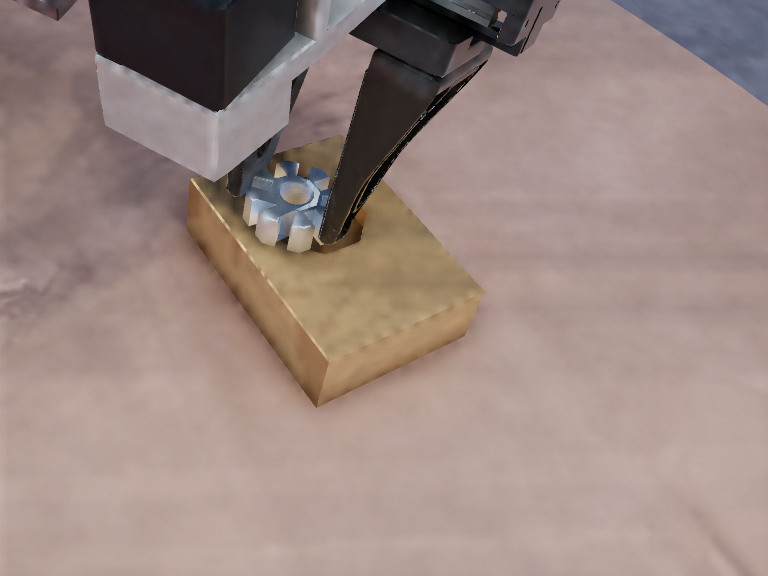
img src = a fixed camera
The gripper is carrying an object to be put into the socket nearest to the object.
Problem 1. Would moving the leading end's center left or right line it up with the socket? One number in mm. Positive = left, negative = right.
-8
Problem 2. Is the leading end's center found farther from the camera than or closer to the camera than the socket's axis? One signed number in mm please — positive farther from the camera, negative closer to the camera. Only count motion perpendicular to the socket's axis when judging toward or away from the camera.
-6
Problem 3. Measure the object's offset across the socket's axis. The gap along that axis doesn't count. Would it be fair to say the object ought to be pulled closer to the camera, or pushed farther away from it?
pushed
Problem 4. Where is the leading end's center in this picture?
(290,218)
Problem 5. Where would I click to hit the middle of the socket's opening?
(315,214)
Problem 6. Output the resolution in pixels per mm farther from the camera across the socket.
2.0
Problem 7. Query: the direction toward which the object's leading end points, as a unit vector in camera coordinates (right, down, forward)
[-0.22, 0.64, 0.73]
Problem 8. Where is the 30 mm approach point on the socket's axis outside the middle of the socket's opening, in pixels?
(329,148)
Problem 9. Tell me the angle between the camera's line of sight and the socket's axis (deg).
46
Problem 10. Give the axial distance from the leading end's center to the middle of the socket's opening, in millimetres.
2
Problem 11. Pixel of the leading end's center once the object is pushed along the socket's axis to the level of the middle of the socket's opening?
(289,222)
